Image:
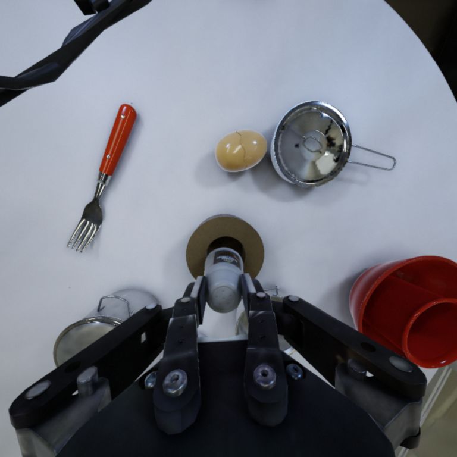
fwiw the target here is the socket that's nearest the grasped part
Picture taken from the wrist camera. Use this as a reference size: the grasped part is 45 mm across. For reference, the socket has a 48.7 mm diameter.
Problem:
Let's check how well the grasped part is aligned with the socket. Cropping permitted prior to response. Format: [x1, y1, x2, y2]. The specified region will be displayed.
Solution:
[160, 230, 260, 330]
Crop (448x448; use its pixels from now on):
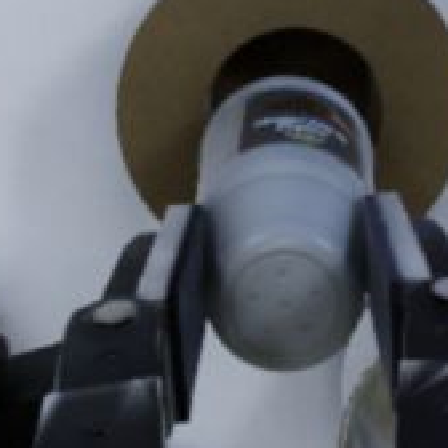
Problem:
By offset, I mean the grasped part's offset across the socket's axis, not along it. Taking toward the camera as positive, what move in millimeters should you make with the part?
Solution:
8.2 mm
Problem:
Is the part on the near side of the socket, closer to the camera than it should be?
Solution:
No
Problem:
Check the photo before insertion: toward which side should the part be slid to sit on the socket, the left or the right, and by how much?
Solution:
The right, 3.9 mm
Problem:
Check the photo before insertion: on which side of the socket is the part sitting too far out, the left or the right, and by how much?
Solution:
The left, 3.9 mm
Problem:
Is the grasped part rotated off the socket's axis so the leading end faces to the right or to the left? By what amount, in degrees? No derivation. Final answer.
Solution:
Right, 3°
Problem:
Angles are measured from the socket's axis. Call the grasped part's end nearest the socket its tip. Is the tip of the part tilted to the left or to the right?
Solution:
The tip is tilted to the right.
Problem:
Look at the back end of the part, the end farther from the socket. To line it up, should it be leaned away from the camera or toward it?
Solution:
Away
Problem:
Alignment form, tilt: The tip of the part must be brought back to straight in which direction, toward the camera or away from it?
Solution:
The tip must be brought back 2° toward the camera.
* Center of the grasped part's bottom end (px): [286, 157]
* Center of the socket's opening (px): [294, 114]
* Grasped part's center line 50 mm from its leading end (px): [284, 245]
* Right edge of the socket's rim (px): [382, 100]
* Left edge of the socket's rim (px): [206, 128]
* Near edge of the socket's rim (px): [281, 28]
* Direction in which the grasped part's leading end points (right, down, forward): [-0.02, -0.14, 0.99]
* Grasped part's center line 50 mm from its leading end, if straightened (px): [298, 250]
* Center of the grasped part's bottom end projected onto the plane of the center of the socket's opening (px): [285, 144]
